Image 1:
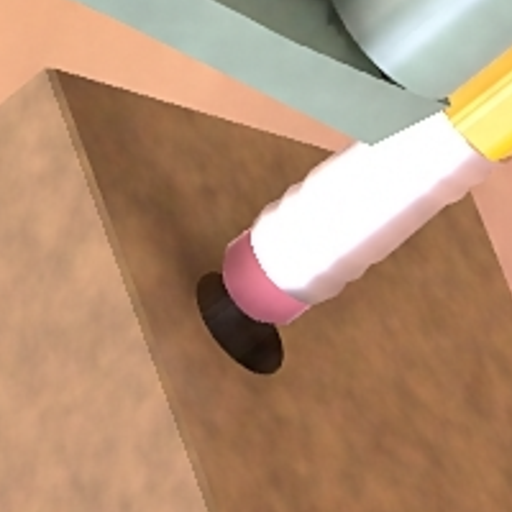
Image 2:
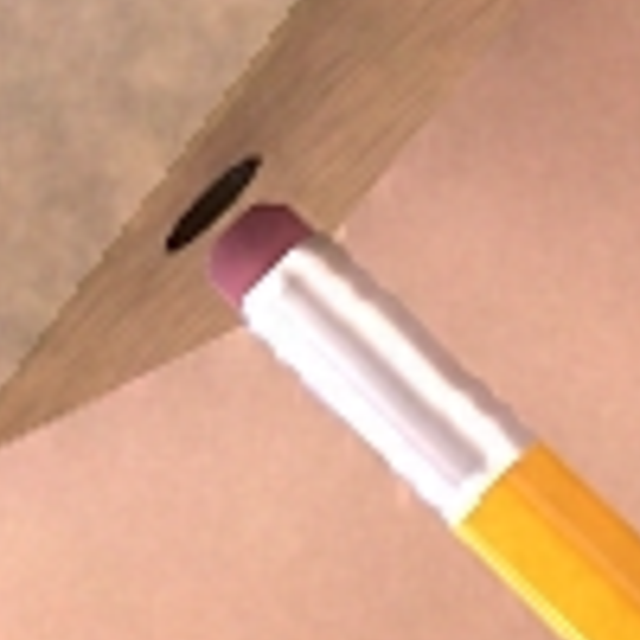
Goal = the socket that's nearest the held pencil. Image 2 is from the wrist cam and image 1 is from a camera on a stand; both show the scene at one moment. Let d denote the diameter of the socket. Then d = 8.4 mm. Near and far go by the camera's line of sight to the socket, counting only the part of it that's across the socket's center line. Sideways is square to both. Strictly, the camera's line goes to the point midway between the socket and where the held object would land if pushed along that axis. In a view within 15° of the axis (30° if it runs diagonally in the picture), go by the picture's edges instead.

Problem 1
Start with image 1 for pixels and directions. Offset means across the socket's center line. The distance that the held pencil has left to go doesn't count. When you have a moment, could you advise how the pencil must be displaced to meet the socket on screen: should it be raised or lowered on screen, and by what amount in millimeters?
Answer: Lowered, 1 mm
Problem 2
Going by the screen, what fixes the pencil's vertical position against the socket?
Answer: Bring it lower
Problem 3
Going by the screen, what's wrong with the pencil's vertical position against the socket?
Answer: It's high
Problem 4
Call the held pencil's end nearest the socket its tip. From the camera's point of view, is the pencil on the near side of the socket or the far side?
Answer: The near side.
